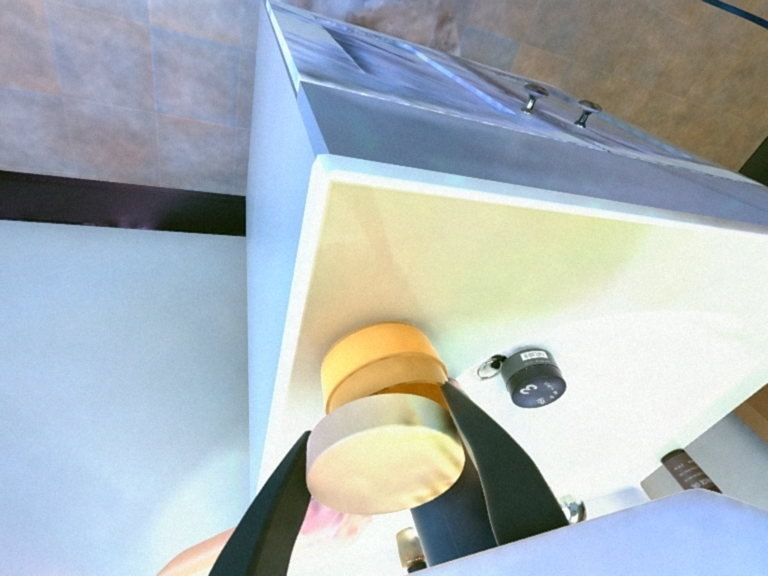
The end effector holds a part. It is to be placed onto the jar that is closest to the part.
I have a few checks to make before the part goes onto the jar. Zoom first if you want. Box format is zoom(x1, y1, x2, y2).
zoom(220, 250, 540, 570)
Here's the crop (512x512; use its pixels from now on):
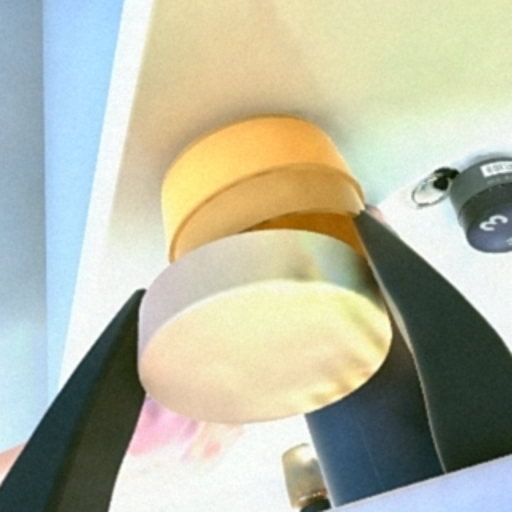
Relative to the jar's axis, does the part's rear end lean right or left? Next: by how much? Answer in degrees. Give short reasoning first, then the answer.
Leading end at [259, 307]
10 mm back along its center line: [264, 338]
If it were straight, that would be at [269, 338]
The difference has a component of 4.6 px left
At about 3.45 px/mm, that's 4.6 / 3.45 = 1.3 mm
Its rear end leans asin(1.3 / 10) = 7° that way, so its leading end points right
Final answer: Left, 7°
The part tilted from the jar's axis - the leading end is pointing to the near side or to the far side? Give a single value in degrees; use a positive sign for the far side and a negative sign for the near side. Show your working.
If it were straight, the part would be seen about 64° from end-on
It's seen about 57° from end-on
Its rear end leans 64 - 57 = 7° to the near side, so its leading end points to the far side
Final answer: 7
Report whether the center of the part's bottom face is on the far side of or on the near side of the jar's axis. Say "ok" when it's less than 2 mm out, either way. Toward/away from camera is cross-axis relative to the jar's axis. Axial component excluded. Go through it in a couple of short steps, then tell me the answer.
Leading end at [259, 307], jar at [284, 273]
Gap along the axis ≈ 10.5 mm
Pushed straight on, it lands at [250, 277]
Its miss has a component of 7.8 px to the near side
Scale that way ≈ 1.57 px/mm
Offset = 7.8 / 1.57 = 5.0 mm
Final answer: Near side
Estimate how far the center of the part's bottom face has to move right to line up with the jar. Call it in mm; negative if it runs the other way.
10.6
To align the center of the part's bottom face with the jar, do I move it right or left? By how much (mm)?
Right, 10.6 mm
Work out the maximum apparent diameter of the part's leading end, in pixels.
239 px
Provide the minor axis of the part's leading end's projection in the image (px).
139 px
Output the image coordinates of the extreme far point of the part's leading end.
[279, 366]
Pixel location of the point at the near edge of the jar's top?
[267, 218]
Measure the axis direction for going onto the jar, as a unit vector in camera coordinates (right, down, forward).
[-0.29, -0.63, 0.72]
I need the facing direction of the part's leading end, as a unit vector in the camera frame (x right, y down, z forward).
[-0.14, -0.58, 0.81]
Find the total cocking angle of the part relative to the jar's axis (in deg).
10°
